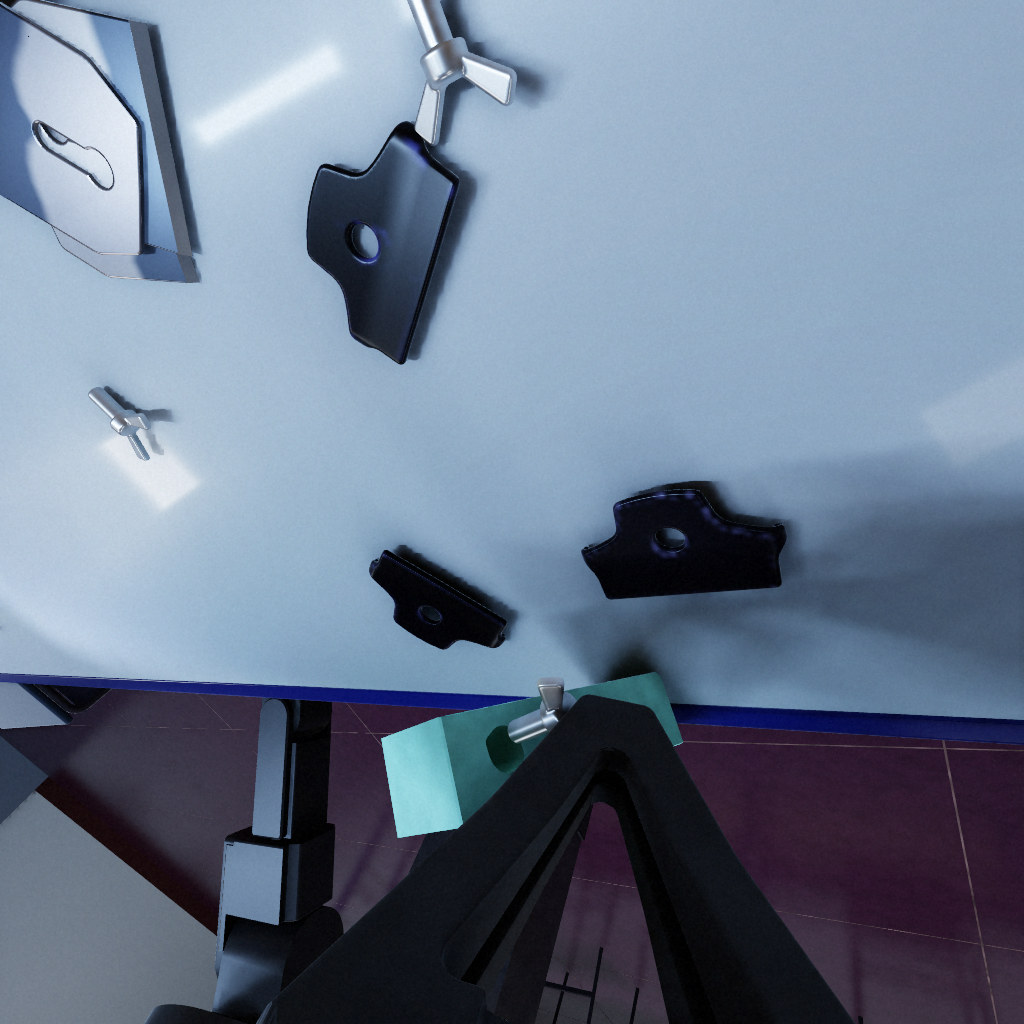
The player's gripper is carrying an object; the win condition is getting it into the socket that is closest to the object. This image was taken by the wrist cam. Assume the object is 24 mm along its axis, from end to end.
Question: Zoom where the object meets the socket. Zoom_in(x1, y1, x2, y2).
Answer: zoom_in(420, 630, 640, 850)
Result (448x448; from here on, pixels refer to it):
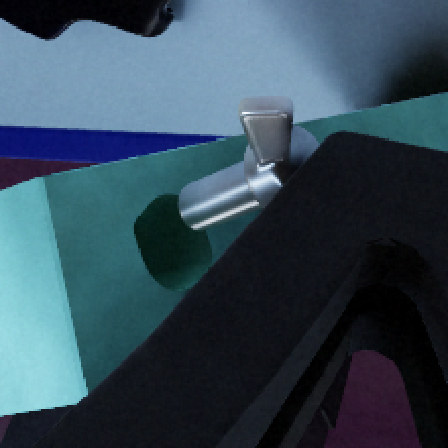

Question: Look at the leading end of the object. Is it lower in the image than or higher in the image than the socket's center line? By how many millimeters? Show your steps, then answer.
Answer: Leading end at (192, 209), socket at (173, 241)
Gap along the axis ≈ 4.7 mm
Pushed straight in, it lands at (164, 217)
Its miss has a component of 25.6 px toward the top of the picture
Scale that way ≈ 9.83 px/mm
Offset = 25.6 / 9.83 = 2.6 mm
Answer: 2.6 mm higher

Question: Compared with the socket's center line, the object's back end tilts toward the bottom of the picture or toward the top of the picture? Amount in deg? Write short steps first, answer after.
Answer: Leading end at (192, 209)
20 mm back along its center line: (329, 152)
If it were straight, that would be at (327, 168)
The difference has a component of 15.0 px toward the top of the picture
At about 11.0 px/mm, that's 15.0 / 11.0 = 1.4 mm
Its back end leans asin(1.4 / 20) = 4° that way, so its leading end points toward the bottom of the picture
Answer: 4° up

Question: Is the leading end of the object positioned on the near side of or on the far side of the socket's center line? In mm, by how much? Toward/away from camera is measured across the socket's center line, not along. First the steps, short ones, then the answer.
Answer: Leading end at (192, 209), socket at (173, 241)
Gap along the axis ≈ 4.7 mm
Pushed straight in, it lands at (164, 217)
Its miss has a component of 3.2 px to the near side
Scale that way ≈ 6.98 px/mm
Offset = 3.2 / 6.98 = 0.5 mm
Answer: 0.5 mm to the near side

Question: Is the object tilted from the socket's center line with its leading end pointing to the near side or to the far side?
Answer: near side
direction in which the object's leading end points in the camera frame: [-0.66, 0.49, 0.57]
